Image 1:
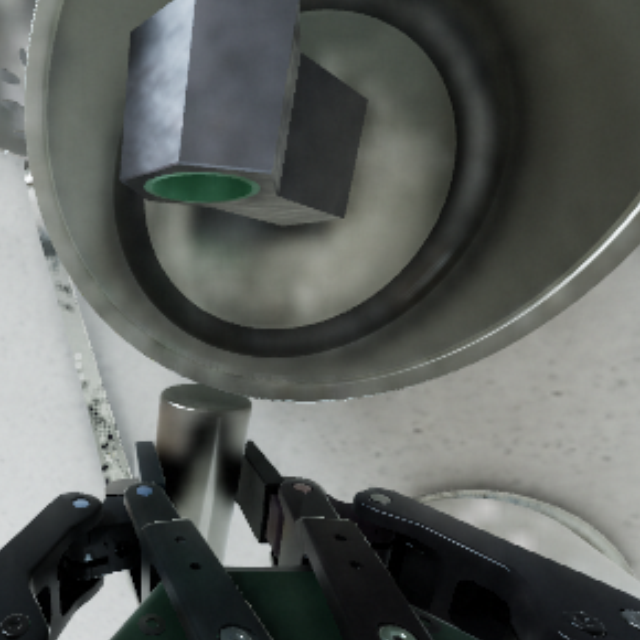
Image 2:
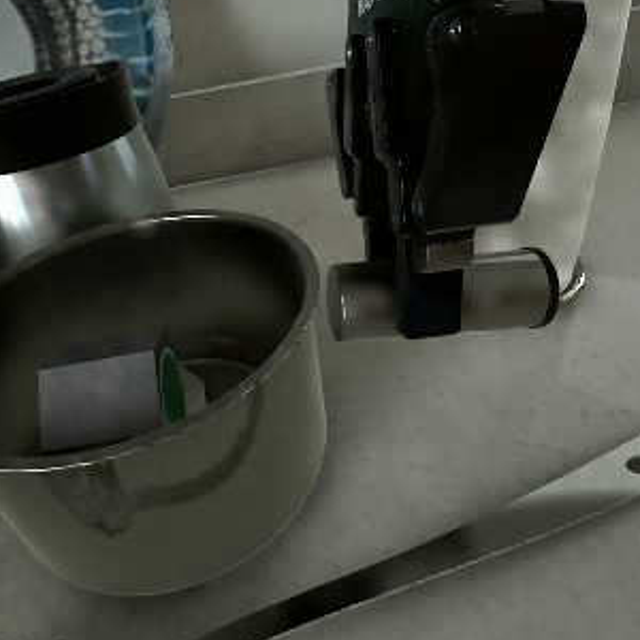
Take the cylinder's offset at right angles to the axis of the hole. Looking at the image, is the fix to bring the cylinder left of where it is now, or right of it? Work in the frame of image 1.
The fix is to bring it left.
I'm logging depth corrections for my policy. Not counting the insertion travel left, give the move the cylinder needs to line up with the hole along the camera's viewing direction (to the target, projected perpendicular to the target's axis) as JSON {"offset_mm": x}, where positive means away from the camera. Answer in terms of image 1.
{"offset_mm": 24.0}
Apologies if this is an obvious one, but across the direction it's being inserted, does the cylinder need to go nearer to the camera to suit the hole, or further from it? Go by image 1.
further
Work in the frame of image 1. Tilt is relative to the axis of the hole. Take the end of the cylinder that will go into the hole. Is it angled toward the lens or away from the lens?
Toward the lens
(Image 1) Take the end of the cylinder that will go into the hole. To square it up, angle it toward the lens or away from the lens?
Away from the lens
